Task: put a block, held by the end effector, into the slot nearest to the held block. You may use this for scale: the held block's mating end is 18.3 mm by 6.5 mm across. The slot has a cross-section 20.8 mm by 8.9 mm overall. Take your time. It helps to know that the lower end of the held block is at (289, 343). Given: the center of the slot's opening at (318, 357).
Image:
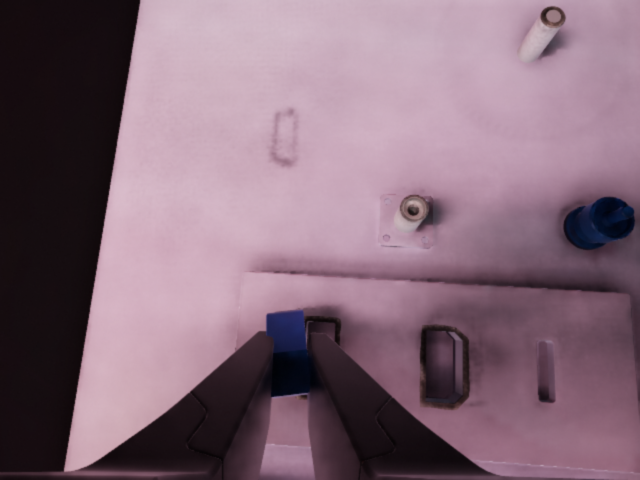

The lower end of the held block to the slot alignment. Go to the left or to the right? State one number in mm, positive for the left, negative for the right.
-8.0

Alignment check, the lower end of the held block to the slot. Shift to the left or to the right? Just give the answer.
right

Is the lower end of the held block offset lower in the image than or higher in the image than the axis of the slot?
higher

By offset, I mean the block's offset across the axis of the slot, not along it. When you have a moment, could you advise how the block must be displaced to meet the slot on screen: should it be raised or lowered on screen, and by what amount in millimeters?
Lowered, 4.4 mm

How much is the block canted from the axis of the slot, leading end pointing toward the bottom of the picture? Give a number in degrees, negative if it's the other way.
-13

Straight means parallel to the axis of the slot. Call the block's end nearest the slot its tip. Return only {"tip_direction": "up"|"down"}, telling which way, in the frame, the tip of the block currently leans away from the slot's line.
{"tip_direction": "up"}

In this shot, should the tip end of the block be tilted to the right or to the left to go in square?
It should be tilted to the right.

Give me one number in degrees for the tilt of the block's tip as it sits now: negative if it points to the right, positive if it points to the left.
+6°
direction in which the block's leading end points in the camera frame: [-0.07, -0.02, 1.00]

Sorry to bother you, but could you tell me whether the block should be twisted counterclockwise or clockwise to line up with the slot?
Clockwise

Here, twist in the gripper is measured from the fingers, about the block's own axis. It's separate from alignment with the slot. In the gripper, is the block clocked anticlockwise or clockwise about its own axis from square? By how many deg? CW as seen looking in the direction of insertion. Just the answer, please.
anticlockwise, 8 degrees
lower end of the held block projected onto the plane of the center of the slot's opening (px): (291, 342)
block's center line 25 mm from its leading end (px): (288, 371)
